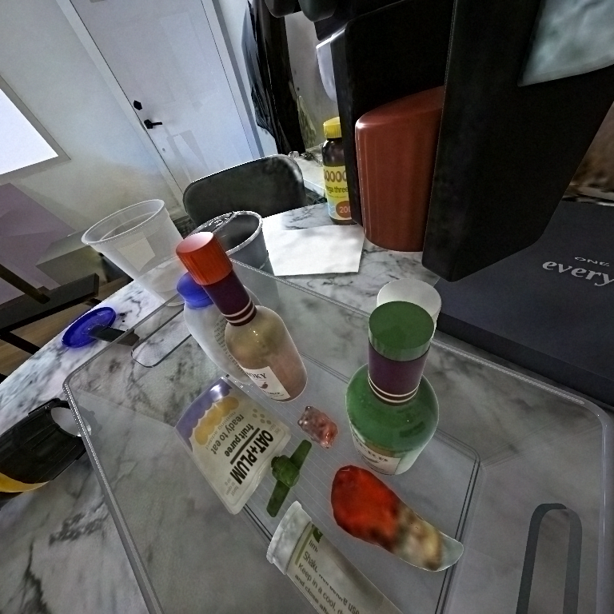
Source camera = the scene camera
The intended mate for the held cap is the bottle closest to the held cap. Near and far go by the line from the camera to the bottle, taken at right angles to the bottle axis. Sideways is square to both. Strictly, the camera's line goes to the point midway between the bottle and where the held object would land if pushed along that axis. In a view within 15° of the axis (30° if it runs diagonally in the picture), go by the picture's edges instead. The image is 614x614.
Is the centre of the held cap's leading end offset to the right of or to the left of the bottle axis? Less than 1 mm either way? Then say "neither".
neither
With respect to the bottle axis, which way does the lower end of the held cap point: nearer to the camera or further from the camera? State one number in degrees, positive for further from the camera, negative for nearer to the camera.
-2
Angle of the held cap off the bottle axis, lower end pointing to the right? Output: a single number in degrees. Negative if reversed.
+3
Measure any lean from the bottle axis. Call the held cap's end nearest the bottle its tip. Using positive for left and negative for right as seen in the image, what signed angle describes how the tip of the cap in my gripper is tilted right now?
-3°
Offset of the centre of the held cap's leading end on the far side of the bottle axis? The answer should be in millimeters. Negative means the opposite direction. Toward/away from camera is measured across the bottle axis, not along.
+2
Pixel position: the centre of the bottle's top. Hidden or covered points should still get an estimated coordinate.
(400, 322)
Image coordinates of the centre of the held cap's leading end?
(416, 223)
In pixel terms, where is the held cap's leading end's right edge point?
(480, 219)
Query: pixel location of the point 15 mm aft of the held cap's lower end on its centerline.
(423, 147)
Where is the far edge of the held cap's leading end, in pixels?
(419, 199)
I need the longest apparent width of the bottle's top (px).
66
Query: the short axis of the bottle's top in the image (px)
48
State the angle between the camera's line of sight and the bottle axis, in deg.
38
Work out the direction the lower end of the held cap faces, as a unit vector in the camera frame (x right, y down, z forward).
[0.25, 0.68, 0.69]
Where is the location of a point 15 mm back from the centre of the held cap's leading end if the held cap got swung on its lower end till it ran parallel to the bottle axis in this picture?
(427, 147)
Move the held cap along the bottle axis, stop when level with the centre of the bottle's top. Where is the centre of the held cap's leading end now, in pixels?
(402, 319)
